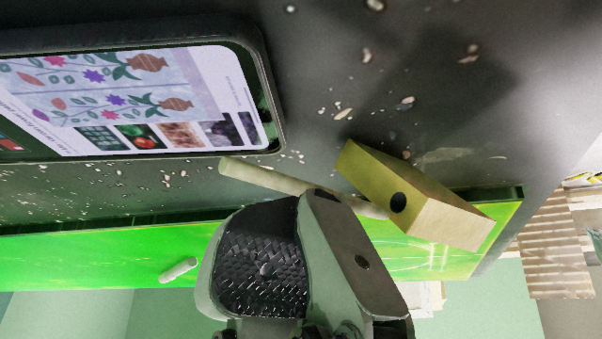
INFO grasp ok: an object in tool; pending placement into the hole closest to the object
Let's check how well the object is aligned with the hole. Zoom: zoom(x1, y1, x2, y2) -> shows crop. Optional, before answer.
zoom(320, 140, 420, 240)
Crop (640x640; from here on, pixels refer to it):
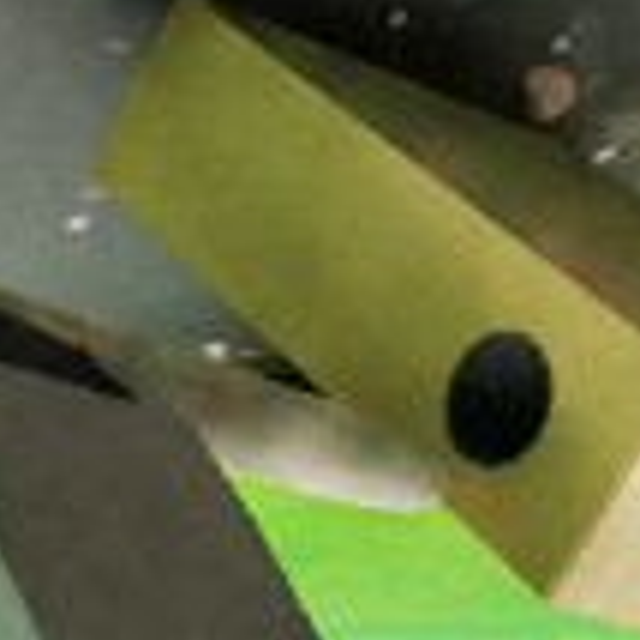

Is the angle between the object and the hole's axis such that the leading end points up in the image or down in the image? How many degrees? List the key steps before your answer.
Leading end at (435, 482)
20 mm back along its center line: (197, 409)
If it were straight, that would be at (197, 412)
The difference has a component of 3.2 px up in the image
At about 17.36 px/mm, that's 3.2 / 17.36 = 0.2 mm
Its tail end leans asin(0.2 / 20) = 1° that way, so its leading end points down in the image
Answer: down, 1 deg

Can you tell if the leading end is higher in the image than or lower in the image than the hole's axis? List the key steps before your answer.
Leading end at (435, 482), hole at (497, 399)
Gap along the axis ≈ 1.6 mm
Pushed straight in, it lands at (452, 487)
Its miss has a component of 98.4 px down in the image
Scale that way ≈ 16.12 px/mm
Offset = 98.4 / 16.12 = 6.1 mm
Answer: lower

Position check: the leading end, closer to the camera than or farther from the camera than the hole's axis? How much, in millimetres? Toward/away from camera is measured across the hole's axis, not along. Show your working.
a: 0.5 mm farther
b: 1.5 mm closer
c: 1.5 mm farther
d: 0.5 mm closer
Leading end at (435, 482), hole at (497, 399)
Gap along the axis ≈ 1.6 mm
Pushed straight in, it lands at (452, 487)
Its miss has a component of 18.5 px farther from the camera
Scale that way ≈ 12.0 px/mm
Offset = 18.5 / 12.0 = 1.5 mm
Answer: c

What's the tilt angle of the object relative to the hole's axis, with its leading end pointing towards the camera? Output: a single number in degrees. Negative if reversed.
0
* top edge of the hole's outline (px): (516, 335)
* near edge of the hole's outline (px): (546, 413)
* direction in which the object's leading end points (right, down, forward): [0.81, 0.28, 0.52]
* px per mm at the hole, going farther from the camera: 12.1
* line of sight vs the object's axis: 44 deg
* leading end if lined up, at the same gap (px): (480, 393)
